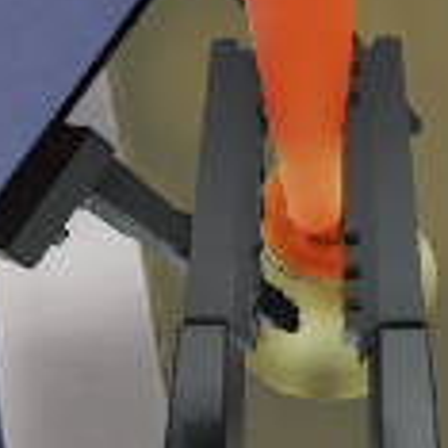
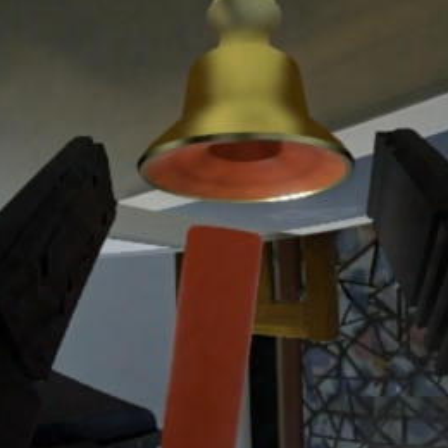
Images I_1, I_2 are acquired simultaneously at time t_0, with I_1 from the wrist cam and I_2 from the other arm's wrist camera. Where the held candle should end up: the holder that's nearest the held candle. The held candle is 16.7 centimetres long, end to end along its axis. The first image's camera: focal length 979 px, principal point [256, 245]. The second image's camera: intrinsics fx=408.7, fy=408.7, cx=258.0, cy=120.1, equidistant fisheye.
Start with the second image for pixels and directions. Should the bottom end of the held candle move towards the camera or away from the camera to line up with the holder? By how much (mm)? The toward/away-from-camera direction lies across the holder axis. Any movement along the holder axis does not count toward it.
Away, 1.6 mm
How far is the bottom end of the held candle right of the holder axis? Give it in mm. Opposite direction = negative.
-3.3
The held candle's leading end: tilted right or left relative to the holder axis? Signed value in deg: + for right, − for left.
8.1
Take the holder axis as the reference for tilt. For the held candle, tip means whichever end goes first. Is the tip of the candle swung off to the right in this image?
Yes.
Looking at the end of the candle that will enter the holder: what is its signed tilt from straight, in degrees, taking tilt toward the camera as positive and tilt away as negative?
4.4°
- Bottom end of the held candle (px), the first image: [314, 208]
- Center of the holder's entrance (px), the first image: [328, 212]
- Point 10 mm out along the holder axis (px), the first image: [328, 198]
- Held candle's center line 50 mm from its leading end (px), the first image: [311, 157]
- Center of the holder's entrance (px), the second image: [246, 178]
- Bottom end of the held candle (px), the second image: [225, 230]
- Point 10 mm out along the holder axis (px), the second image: [247, 240]
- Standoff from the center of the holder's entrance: 8.7 mm
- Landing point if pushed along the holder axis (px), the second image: [225, 176]
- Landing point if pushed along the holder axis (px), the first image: [314, 220]
